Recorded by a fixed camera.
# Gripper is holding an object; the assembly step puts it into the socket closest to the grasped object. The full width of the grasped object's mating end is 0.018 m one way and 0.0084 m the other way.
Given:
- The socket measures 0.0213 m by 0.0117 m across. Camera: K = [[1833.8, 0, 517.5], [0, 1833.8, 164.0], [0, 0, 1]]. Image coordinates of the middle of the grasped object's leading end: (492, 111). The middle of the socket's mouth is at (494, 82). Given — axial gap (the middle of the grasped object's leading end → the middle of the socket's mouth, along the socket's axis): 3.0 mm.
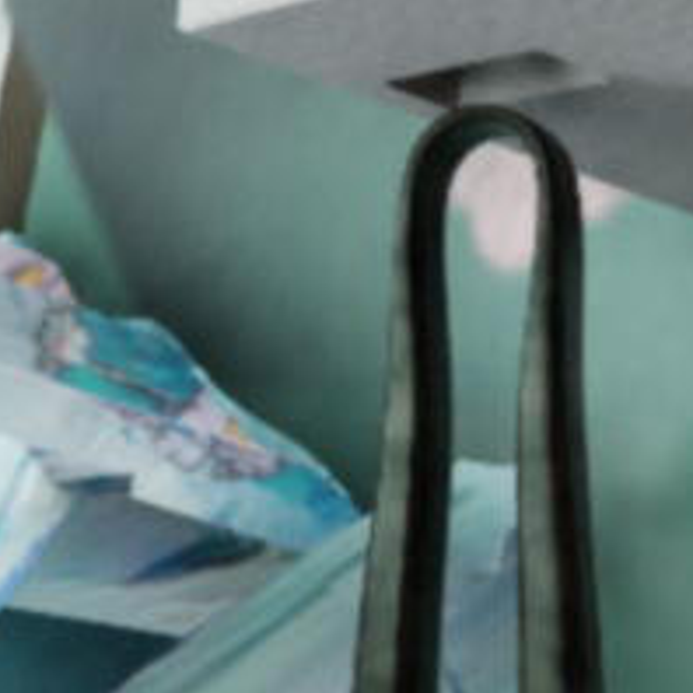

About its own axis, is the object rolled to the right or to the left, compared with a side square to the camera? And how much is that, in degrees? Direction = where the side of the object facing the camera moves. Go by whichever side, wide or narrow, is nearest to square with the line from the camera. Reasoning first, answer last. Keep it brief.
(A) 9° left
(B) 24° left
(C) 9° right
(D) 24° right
Across its leading end, its midline runs from (449, 115) to (536, 107)
Square to the camera, that would run from (444, 110) to (539, 112)
So it's rolled about 24° to the left
Answer: B
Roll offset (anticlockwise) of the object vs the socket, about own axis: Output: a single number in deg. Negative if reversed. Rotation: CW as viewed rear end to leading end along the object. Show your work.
Across its leading end, its midline runs from (449, 115) to (536, 107)
Matched to the socket, that would run from (457, 118) to (528, 104)
So it's rolled about 18° clockwise
Answer: -18
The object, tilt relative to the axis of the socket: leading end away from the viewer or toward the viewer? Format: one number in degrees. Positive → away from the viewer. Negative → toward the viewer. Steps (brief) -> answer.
If it were straight, the object would be seen about 74° from end-on
It's seen about 75° from end-on
Its rear end leans 75 - 74 = 1° away from the viewer, so its leading end points toward the viewer
Answer: -1
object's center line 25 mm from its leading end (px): (486, 360)
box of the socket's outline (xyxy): [378, 48, 614, 111]
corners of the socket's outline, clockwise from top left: (378, 83), (539, 48), (614, 81), (455, 111)
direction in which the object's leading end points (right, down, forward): [0.02, -0.97, 0.22]
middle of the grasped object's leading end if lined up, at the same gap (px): (493, 110)
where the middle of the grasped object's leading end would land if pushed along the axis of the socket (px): (493, 82)
